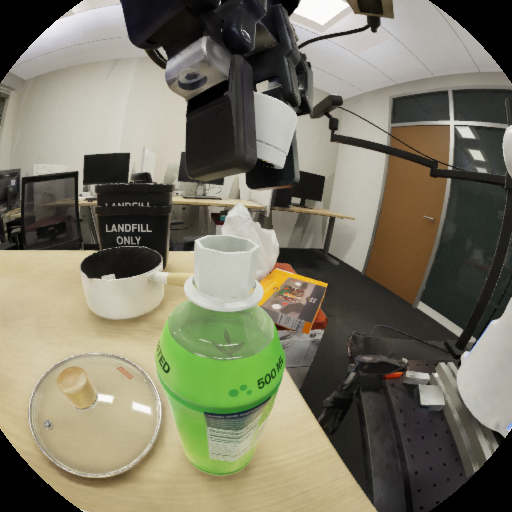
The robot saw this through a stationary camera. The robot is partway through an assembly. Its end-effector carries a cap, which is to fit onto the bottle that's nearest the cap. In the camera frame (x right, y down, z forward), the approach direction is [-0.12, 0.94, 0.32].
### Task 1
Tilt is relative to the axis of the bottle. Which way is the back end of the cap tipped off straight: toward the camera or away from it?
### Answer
The back end is tipped toward the camera.

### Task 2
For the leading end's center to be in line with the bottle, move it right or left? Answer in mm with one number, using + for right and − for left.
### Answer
-2

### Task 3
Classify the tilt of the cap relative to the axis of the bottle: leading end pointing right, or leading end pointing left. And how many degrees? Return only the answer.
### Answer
Left, 9°

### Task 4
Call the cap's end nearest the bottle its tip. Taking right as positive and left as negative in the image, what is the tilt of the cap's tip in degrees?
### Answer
-9°

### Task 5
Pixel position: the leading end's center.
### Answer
(242, 158)

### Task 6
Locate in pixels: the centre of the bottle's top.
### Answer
(226, 242)

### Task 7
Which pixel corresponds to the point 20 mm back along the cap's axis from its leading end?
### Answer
(258, 108)

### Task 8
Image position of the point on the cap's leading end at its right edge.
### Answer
(282, 169)

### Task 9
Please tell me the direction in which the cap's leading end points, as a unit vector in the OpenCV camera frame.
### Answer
[-0.28, 0.90, 0.33]

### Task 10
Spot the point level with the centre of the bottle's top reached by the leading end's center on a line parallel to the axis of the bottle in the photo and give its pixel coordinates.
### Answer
(232, 242)
